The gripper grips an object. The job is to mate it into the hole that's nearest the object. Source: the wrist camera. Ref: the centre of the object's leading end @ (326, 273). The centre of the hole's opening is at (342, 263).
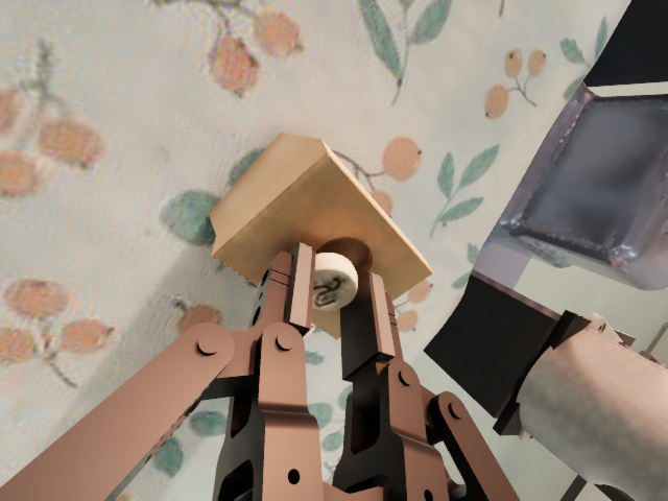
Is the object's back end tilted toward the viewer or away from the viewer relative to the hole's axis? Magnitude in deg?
away, 0.3 degrees
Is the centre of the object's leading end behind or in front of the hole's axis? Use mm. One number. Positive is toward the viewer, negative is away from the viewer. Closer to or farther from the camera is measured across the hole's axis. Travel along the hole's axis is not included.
2
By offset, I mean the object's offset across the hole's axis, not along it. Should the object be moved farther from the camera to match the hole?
Yes
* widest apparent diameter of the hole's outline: 63 px
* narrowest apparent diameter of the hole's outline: 49 px
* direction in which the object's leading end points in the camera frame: [-0.05, -0.60, 0.80]
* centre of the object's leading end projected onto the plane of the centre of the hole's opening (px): (324, 265)
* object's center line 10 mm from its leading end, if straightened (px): (330, 290)
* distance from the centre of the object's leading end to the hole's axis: 7 mm
